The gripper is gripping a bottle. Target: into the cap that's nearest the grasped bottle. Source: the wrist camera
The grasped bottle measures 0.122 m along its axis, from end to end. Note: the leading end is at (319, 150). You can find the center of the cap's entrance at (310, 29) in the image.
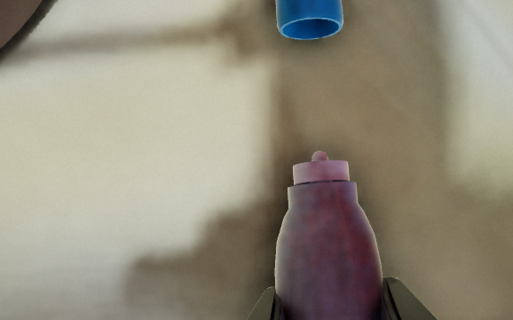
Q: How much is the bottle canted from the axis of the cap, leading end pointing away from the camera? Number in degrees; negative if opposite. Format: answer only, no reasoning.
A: 6

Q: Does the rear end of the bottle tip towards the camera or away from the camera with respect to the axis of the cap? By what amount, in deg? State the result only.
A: towards, 6°

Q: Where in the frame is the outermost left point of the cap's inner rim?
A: (282, 31)

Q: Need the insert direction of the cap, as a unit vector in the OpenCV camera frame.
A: [-0.08, -0.98, 0.16]

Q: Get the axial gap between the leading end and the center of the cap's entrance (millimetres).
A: 30 mm

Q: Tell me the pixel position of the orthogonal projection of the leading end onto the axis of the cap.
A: (320, 151)

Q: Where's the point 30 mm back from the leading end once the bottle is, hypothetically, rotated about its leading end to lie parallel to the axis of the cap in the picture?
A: (330, 286)

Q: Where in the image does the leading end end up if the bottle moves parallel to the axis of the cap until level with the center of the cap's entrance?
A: (309, 27)
